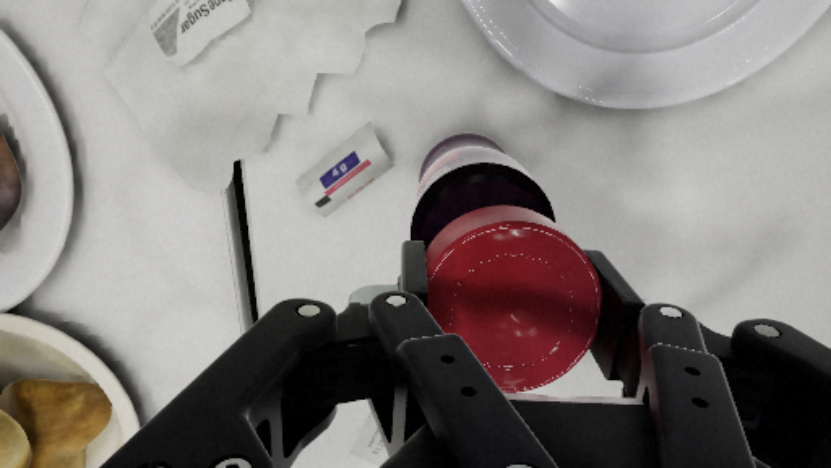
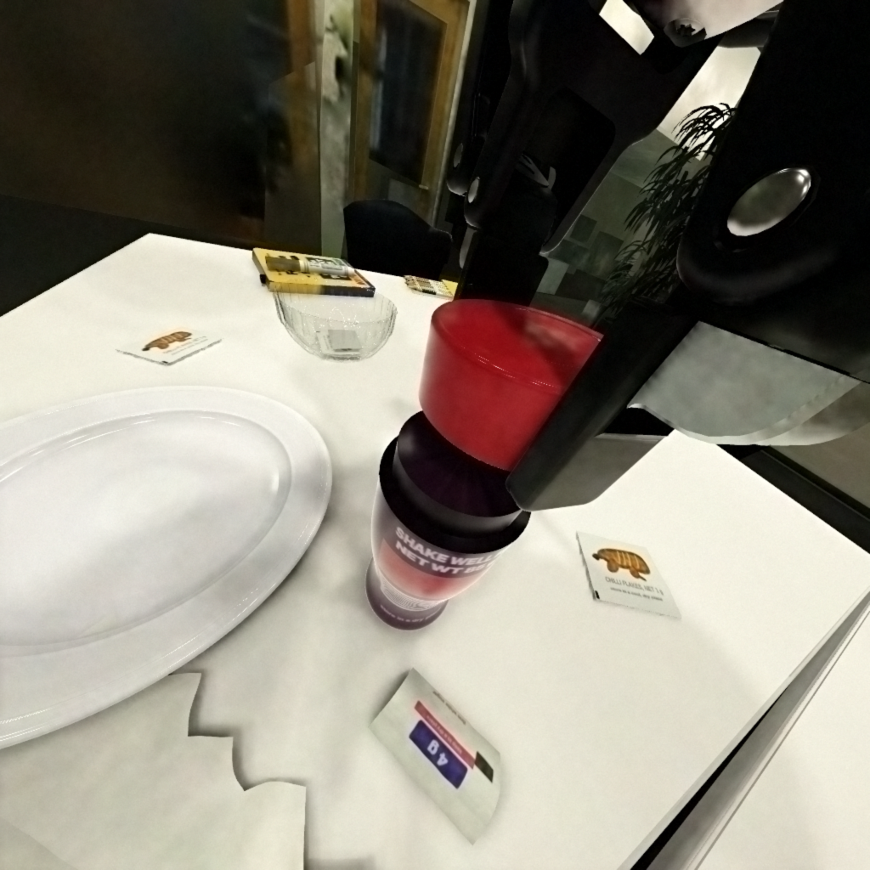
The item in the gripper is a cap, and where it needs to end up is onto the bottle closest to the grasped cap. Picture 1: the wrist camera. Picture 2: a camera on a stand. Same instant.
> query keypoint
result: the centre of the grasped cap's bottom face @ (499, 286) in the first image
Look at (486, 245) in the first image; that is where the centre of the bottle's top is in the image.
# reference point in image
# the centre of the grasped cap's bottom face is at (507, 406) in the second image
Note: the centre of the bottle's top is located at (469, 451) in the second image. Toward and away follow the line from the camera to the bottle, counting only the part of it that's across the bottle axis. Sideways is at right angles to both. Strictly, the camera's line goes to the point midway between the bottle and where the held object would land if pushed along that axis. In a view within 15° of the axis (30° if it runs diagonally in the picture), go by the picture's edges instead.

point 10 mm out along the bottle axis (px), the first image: (489, 255)
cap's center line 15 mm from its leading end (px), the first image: (507, 304)
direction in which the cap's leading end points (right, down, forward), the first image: [0.00, -0.25, 0.97]
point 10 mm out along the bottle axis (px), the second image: (481, 425)
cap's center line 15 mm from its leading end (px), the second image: (530, 355)
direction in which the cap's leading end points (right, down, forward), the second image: [-0.18, 0.73, 0.66]
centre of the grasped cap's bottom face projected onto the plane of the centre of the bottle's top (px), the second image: (488, 442)
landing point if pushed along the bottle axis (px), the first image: (494, 269)

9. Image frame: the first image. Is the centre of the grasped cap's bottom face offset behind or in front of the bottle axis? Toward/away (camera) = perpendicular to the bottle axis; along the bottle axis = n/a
behind

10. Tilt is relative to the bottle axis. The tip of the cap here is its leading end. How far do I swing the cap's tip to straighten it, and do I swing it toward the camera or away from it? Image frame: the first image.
2°, toward the camera

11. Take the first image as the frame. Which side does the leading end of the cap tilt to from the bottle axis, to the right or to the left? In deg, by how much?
left, 2°

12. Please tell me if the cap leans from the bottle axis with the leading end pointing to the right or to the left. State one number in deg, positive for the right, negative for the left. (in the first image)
-2
